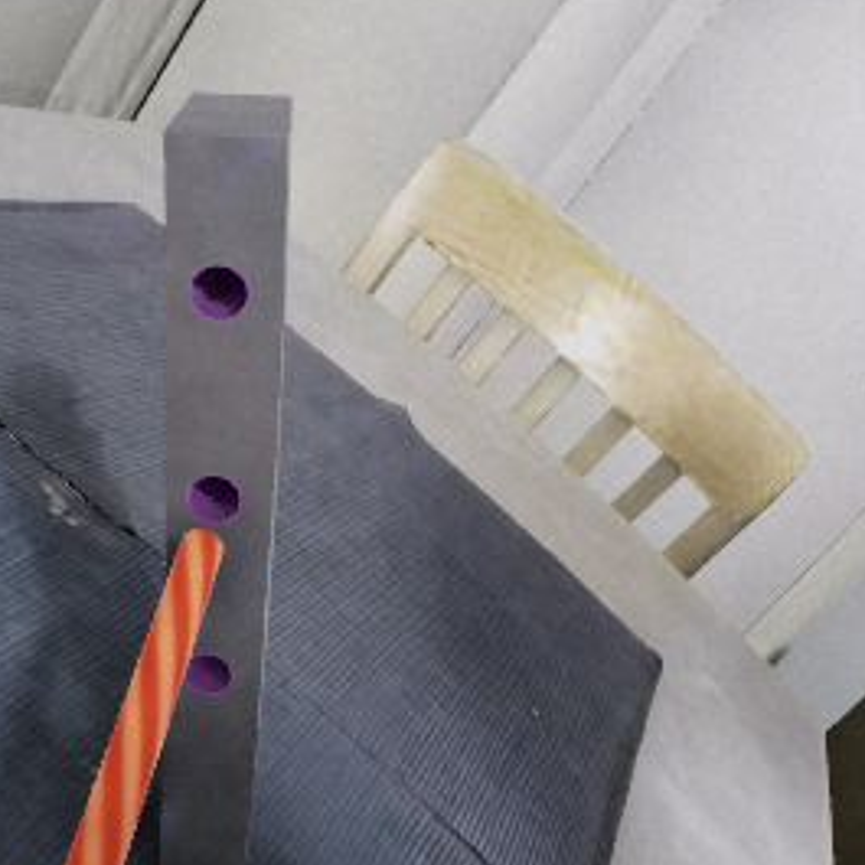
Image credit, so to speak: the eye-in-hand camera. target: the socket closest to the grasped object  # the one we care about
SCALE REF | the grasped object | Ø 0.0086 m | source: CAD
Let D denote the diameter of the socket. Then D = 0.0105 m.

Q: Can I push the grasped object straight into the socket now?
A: No. Tilt the grasped object's tail end 5 degrees right and 12 degrees closer to the camera, pivoting on its leading end. Shift the grasped object 6.7 mm closer to the camera. Then guide it straight in.
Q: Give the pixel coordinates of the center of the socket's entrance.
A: [214, 499]
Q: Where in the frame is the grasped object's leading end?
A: [202, 544]
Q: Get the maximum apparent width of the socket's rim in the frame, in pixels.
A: 52
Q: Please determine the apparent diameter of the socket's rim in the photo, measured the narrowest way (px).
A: 46
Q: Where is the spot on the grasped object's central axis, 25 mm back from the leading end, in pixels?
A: [174, 630]
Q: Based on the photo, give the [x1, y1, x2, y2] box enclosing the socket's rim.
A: [188, 476, 239, 522]
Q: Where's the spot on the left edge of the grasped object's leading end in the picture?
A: [181, 539]
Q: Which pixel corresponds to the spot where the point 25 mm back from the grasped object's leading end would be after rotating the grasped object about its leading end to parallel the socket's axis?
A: [189, 612]
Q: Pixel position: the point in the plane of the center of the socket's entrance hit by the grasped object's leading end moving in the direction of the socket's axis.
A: [206, 527]
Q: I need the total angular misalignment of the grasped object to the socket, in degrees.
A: 13
